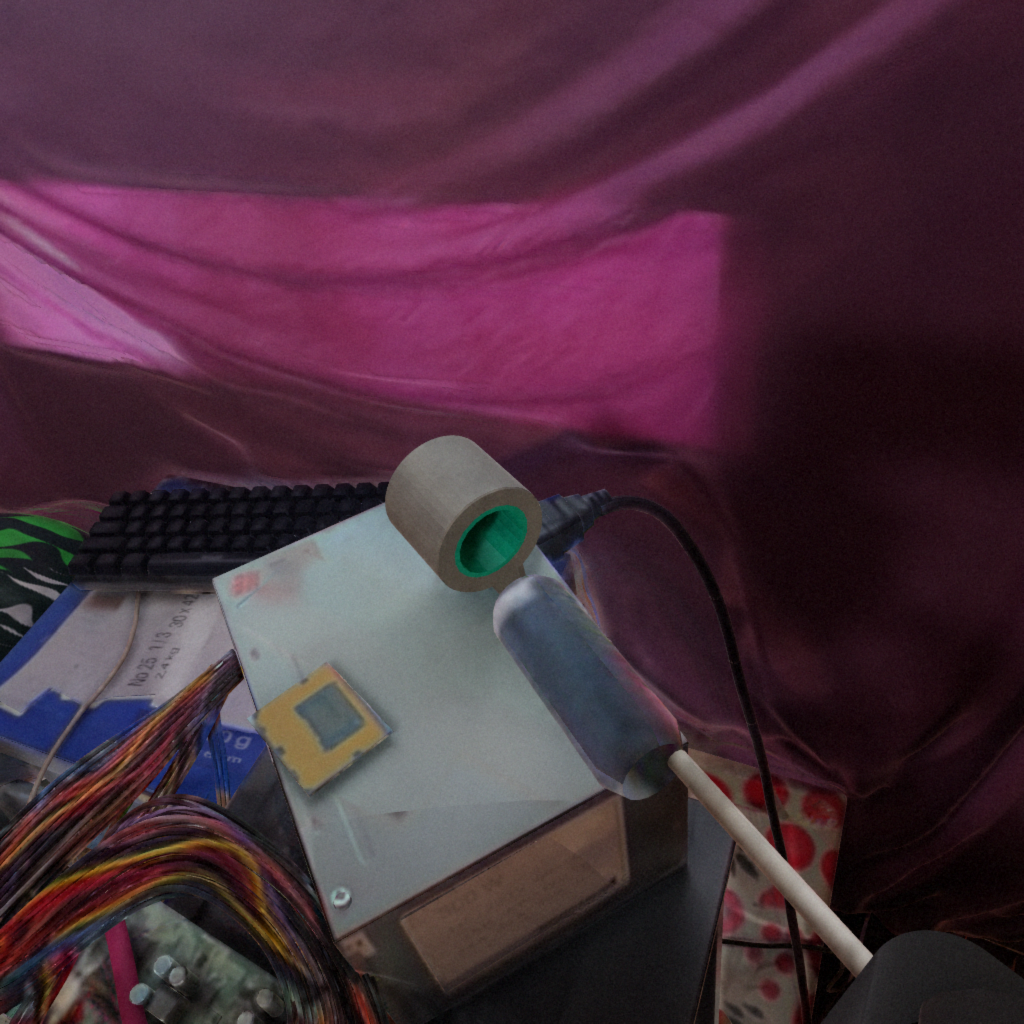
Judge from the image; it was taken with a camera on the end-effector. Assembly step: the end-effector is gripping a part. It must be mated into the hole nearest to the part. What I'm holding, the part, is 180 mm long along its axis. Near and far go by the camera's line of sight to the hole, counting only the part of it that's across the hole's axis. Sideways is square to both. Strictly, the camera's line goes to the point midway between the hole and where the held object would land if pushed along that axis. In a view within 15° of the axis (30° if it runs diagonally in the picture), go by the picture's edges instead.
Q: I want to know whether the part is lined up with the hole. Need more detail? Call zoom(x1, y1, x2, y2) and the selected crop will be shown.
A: zoom(290, 350, 770, 830)
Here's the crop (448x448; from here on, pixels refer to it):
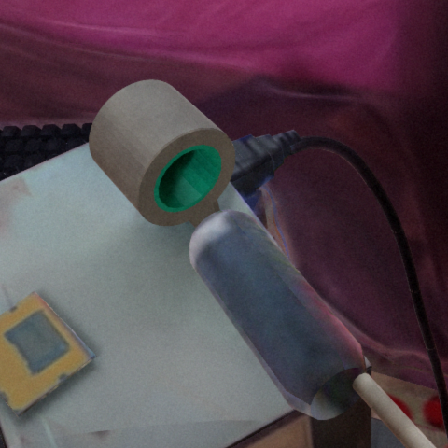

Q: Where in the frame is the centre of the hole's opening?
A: [188, 179]

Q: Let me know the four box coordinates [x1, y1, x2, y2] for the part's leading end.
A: [187, 207, 244, 259]

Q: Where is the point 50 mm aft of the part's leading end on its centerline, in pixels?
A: [312, 350]

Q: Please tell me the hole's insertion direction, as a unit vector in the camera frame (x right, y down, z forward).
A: [-0.56, -0.52, 0.65]

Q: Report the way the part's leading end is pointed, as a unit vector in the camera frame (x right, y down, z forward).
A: [-0.46, -0.50, 0.74]

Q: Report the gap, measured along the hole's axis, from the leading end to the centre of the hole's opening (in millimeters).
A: 34 mm

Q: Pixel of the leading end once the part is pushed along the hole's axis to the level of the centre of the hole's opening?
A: [155, 170]

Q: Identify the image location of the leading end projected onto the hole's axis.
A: [249, 240]

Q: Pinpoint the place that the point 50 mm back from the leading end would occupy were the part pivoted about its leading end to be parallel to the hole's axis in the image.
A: [329, 351]

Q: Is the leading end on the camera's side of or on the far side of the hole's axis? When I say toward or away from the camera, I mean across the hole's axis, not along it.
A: camera's side

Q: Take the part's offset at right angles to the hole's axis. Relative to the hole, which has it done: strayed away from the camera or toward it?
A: toward

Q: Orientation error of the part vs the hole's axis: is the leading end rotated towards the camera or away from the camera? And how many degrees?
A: away, 7 degrees

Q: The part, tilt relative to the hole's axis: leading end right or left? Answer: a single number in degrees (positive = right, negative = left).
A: 3

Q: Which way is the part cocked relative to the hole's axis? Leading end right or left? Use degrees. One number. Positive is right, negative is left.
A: 3
